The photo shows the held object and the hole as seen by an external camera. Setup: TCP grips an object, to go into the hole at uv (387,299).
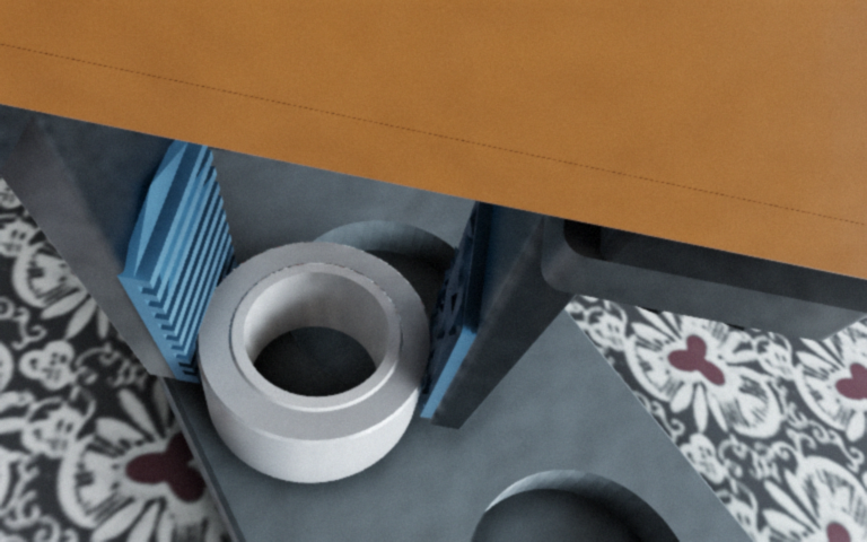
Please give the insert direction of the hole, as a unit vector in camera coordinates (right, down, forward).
[-0.19, 0.58, 0.79]

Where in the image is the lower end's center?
(314,381)

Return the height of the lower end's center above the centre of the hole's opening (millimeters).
1

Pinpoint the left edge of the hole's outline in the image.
(286,280)

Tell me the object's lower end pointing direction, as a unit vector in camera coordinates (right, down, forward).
[-0.17, 0.58, 0.79]

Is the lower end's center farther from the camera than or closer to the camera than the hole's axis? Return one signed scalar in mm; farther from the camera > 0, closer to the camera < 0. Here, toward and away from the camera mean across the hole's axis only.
-22

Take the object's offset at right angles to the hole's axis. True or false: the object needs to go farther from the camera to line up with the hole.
True

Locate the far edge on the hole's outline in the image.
(399,222)

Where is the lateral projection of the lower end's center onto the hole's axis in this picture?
(388,297)

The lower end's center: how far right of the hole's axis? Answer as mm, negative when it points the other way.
-11

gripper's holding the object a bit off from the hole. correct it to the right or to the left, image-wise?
to the right

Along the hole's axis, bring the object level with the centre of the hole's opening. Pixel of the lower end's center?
(314,382)

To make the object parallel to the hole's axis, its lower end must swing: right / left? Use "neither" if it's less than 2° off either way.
neither

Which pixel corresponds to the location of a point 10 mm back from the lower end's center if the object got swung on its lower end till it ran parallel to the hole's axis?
(317,356)

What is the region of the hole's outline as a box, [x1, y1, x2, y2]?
[283, 220, 486, 392]

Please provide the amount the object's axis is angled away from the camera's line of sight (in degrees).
27

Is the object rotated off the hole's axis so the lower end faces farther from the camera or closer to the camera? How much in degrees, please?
0°

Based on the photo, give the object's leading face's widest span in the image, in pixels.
210

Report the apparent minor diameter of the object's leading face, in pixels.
187

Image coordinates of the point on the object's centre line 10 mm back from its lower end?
(316,355)
